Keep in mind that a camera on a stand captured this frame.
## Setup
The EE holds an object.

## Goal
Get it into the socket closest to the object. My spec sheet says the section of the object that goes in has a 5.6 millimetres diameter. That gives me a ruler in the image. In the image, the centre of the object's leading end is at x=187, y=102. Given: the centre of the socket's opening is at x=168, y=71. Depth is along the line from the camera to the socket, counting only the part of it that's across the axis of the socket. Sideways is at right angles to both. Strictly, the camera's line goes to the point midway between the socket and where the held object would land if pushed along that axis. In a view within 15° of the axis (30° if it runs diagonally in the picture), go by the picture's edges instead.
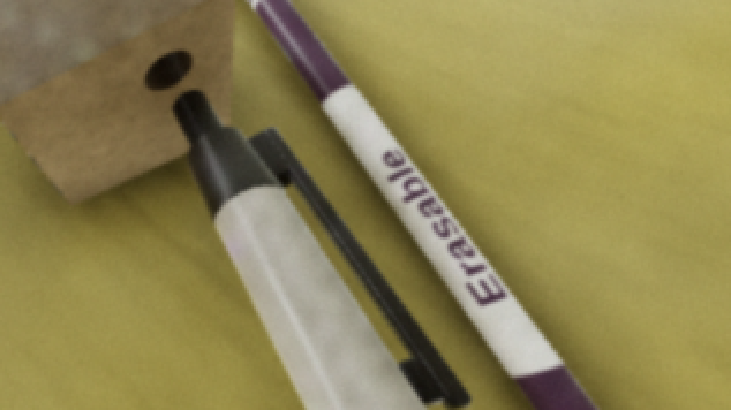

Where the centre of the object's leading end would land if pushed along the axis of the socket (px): x=173, y=75
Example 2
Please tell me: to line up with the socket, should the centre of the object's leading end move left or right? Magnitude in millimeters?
Left, 0.3 mm
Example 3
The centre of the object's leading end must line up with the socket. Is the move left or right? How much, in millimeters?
Left, 0.3 mm
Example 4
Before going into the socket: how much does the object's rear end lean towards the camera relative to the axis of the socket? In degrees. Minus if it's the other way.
16
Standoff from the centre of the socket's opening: 6.0 mm
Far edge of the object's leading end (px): x=194, y=113
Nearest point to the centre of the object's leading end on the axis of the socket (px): x=183, y=98
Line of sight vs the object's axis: 43 degrees
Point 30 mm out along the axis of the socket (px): x=254, y=228
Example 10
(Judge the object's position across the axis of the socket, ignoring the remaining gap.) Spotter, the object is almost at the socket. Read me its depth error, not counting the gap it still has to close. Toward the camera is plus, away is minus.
-1.8 mm
